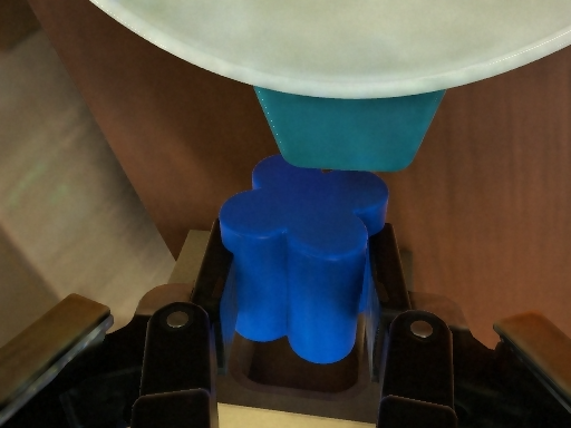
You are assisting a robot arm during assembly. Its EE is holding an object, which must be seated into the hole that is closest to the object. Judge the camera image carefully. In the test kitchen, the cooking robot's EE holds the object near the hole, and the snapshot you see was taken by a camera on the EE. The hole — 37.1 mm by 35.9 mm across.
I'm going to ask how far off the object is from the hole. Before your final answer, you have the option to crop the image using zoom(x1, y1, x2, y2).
zoom(190, 128, 490, 428)
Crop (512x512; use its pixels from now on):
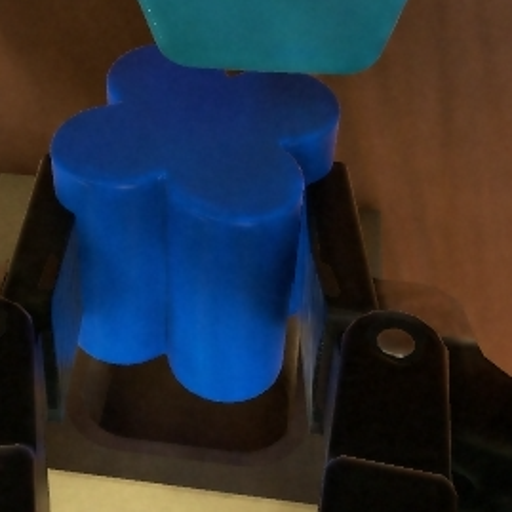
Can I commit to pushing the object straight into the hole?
Not yet. Twist the object 15 degrees counterclockwise, as seen from its tail end. Then slide it straight in.
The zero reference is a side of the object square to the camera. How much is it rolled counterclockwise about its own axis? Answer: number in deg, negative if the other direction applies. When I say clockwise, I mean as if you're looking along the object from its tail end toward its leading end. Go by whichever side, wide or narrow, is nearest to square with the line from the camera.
-21
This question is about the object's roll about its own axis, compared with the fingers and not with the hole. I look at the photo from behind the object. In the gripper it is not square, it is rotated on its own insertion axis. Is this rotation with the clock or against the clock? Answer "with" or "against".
with
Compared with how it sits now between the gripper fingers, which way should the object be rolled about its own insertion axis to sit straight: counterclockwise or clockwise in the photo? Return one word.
counterclockwise
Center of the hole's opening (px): (194, 356)
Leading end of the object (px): (194, 302)
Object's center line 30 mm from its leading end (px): (197, 172)
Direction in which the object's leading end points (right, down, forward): [0.01, 0.76, 0.65]
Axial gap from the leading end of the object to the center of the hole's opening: 15 mm
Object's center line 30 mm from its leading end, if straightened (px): (198, 172)
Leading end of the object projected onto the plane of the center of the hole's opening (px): (193, 354)
